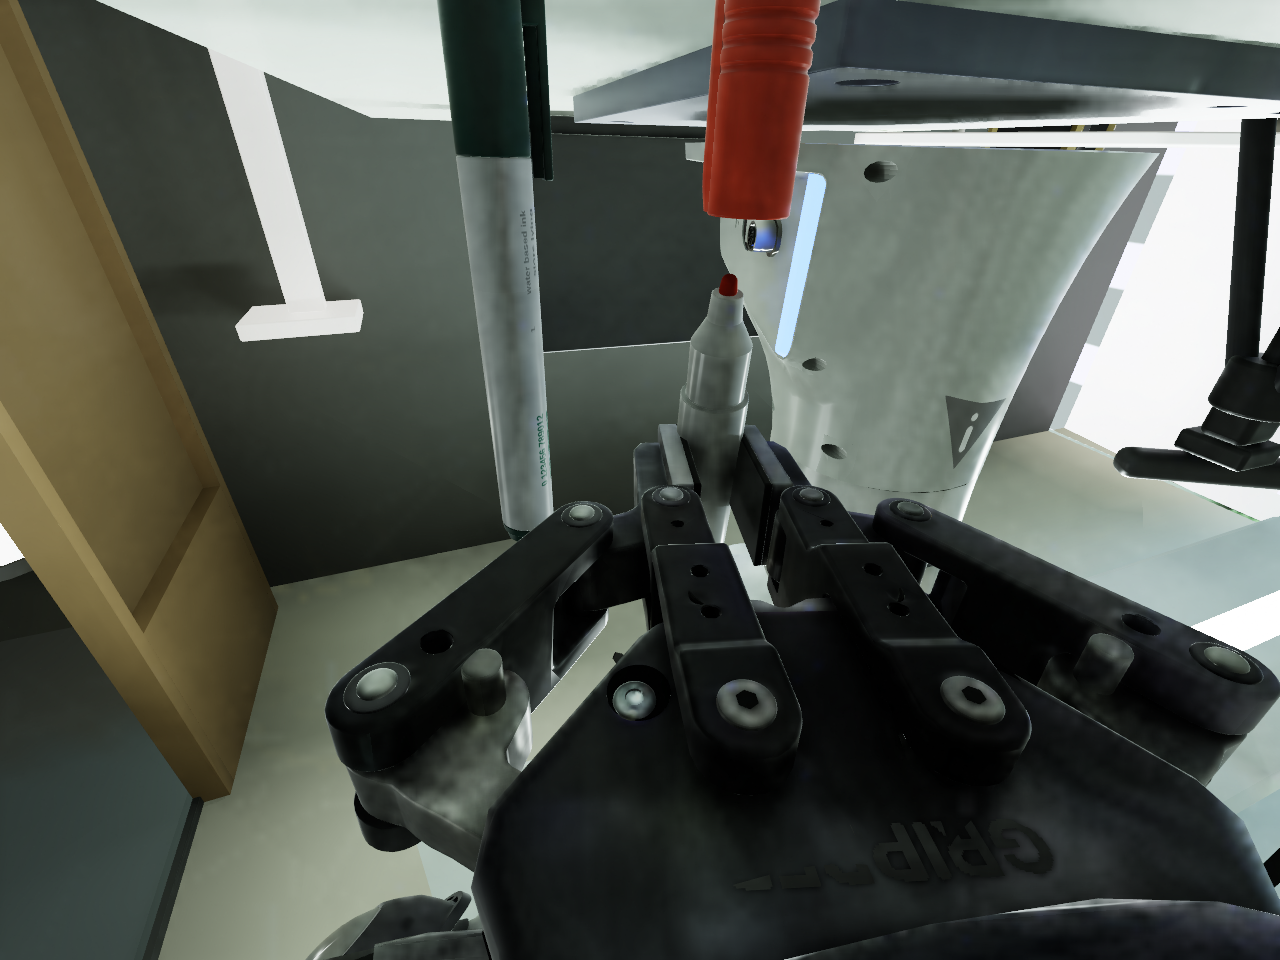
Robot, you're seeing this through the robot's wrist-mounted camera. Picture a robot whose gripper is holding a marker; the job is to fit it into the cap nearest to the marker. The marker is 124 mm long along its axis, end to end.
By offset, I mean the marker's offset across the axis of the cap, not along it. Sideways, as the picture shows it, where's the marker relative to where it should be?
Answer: Too far left

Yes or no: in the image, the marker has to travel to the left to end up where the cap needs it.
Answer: No

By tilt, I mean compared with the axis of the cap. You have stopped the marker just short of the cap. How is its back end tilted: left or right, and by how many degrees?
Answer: Left, 3°

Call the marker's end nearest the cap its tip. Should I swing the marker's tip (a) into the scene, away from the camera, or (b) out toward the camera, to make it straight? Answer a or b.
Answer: a
